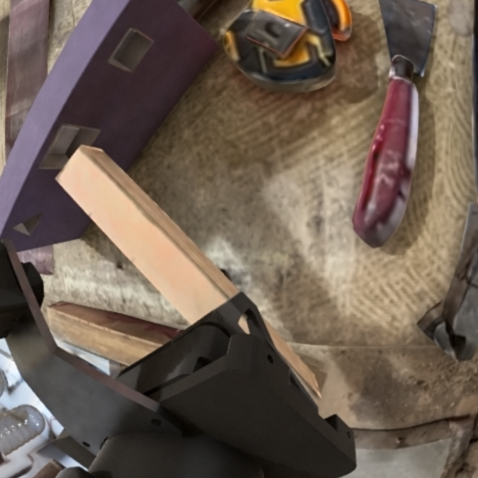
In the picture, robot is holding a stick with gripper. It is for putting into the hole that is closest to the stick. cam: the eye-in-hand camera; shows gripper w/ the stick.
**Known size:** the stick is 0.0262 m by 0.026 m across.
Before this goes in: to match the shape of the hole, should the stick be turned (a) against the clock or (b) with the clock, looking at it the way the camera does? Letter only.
a
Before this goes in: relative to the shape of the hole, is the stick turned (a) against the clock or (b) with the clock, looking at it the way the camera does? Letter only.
b
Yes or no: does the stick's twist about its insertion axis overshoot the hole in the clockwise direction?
Yes
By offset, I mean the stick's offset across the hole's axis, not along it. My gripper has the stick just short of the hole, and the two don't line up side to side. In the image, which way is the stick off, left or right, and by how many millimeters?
Left, 2 mm
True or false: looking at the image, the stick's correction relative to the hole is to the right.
True
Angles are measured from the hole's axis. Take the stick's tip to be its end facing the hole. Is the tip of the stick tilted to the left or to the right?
The tip is tilted to the left.
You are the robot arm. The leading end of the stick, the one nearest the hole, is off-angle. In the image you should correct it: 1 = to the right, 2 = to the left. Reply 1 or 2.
1
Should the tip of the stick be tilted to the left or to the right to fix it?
The tip should be tilted to the right.
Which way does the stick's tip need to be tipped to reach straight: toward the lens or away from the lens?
Away from the lens, by 10°.
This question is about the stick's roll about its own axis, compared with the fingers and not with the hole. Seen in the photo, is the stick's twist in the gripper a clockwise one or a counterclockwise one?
It's a clockwise twist.
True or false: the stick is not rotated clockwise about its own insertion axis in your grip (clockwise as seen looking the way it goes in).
False
